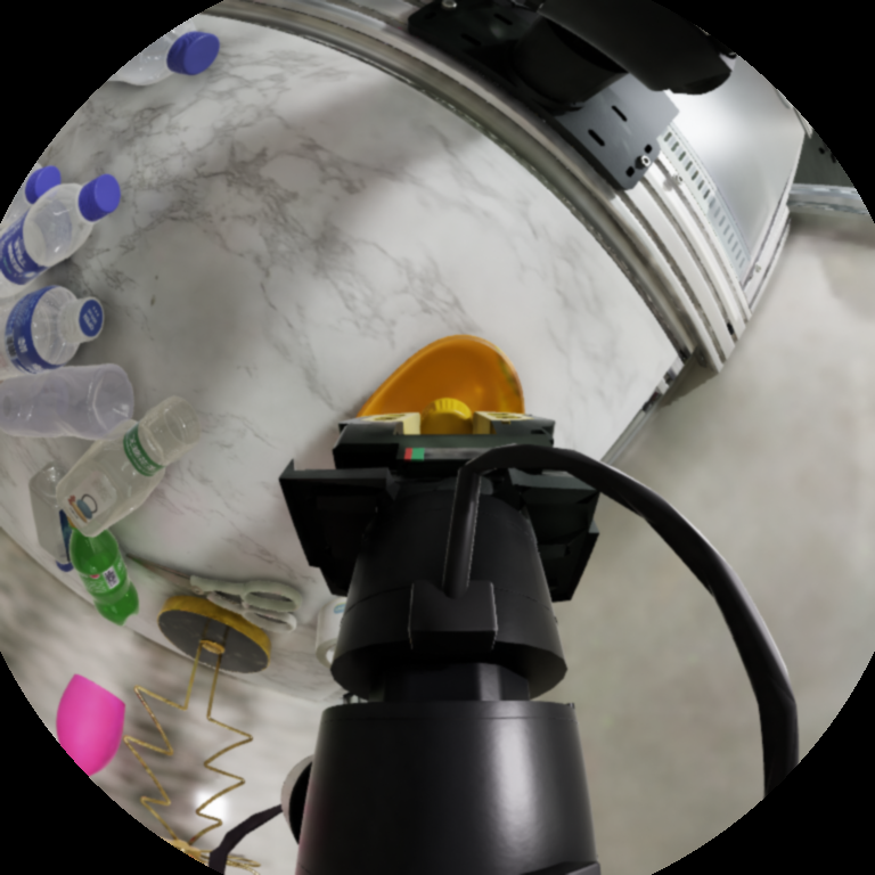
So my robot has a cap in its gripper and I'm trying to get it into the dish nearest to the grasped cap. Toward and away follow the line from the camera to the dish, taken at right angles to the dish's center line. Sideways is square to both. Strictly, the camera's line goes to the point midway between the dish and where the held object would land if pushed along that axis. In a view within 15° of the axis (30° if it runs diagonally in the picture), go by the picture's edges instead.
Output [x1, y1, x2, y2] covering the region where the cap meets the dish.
[280, 270, 570, 560]
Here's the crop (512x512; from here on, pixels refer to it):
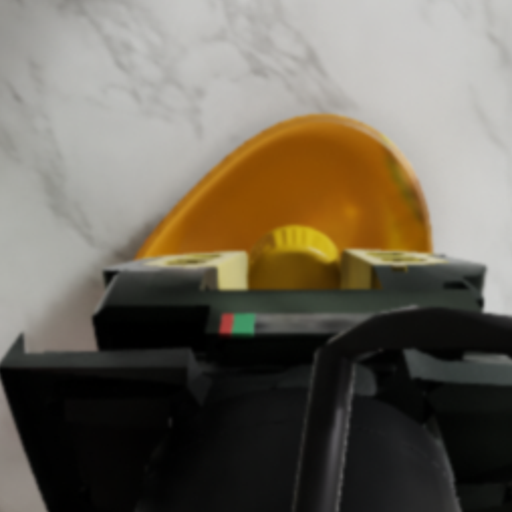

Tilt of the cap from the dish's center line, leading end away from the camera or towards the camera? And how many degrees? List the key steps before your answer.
Leading end at (293, 264)
10 mm back along its center line: (294, 283)
If it were straight, that would be at (300, 277)
The difference has a component of 3.1 px away from the camera
At about 2.84 px/mm, that's 3.1 / 2.84 = 1.1 mm
Its back end leans asin(1.1 / 10) = 6° that way, so its leading end points towards the camera
So: Towards, 6 degrees

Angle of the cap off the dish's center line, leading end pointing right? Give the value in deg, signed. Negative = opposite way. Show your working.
Leading end at (293, 264)
10 mm back along its center line: (294, 283)
If it were straight, that would be at (300, 277)
The difference has a component of 7.7 px left
At about 3.2 px/mm, that's 7.7 / 3.2 = 2.4 mm
Its back end leans asin(2.4 / 10) = 14° that way, so its leading end points right
So: +14

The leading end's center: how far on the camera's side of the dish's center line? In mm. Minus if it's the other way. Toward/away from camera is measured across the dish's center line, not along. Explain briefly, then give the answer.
Leading end at (293, 264), dish at (293, 280)
Gap along the axis ≈ 6.0 mm
Pushed straight in, it lands at (290, 257)
Its miss has a component of 21.2 px towards the camera
Scale that way ≈ 2.64 px/mm
Offset = 21.2 / 2.64 = 8.0 mm
So: +8.0
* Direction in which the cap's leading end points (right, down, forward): [0.02, -0.61, 0.79]
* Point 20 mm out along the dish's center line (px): (305, 306)
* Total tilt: 15 degrees
